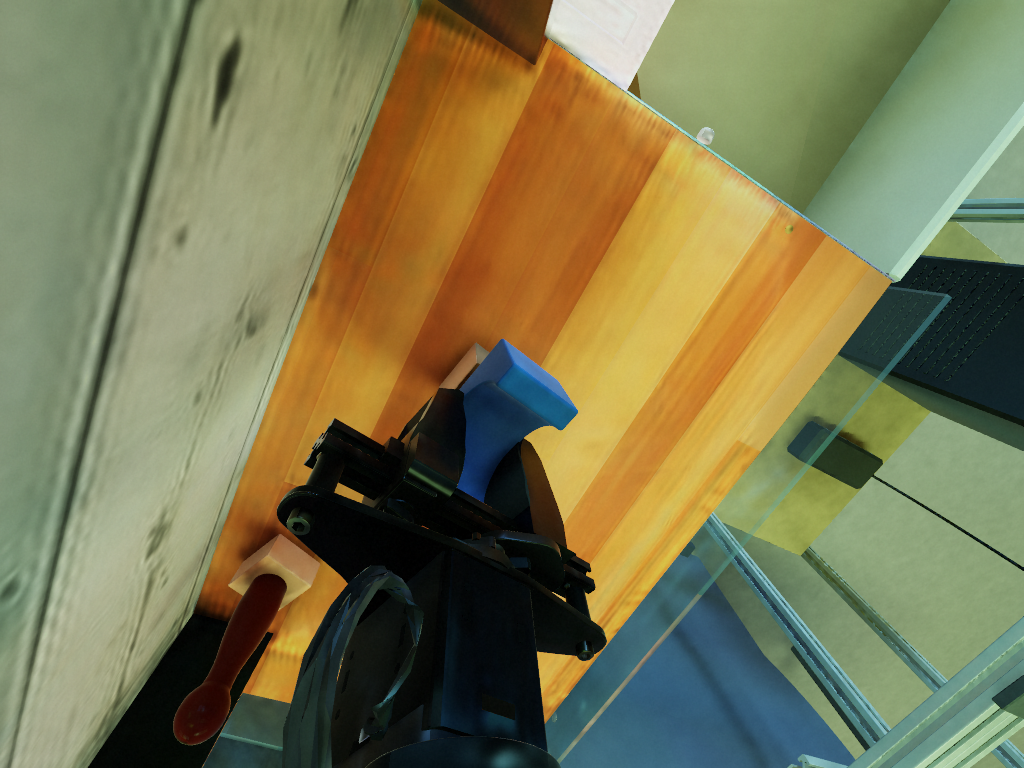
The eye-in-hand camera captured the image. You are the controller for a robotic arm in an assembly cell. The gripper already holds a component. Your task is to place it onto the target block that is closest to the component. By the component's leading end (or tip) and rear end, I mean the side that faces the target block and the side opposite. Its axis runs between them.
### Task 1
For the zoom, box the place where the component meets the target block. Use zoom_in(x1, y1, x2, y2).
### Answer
zoom_in(350, 250, 580, 480)
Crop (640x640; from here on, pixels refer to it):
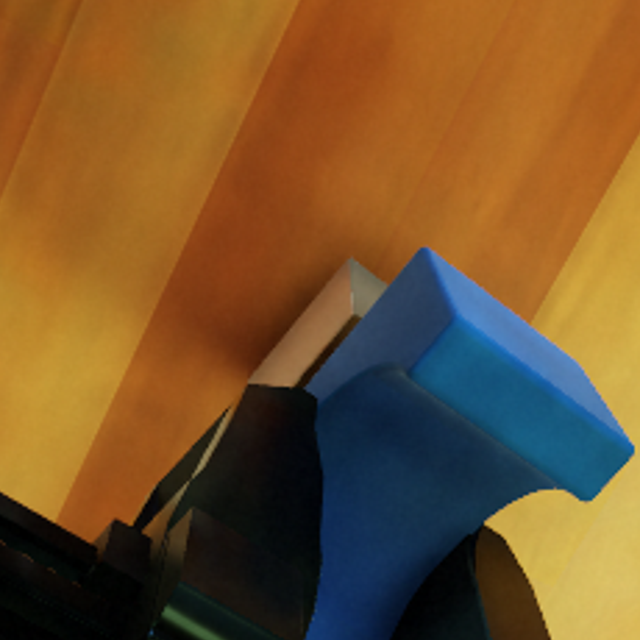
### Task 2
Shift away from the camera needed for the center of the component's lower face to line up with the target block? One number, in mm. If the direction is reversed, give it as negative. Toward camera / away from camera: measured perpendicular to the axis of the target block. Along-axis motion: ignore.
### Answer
2
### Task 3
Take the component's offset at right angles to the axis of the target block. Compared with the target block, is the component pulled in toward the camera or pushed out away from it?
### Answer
Pulled in
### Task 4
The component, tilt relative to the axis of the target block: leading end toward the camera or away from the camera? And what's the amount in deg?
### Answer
toward, 2 degrees
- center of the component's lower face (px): [369, 462]
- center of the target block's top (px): [367, 438]
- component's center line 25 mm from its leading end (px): [392, 553]
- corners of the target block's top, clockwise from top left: [352, 309], [501, 421], [380, 556], [230, 455]
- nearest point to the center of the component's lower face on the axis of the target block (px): [369, 475]
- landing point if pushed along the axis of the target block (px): [366, 425]
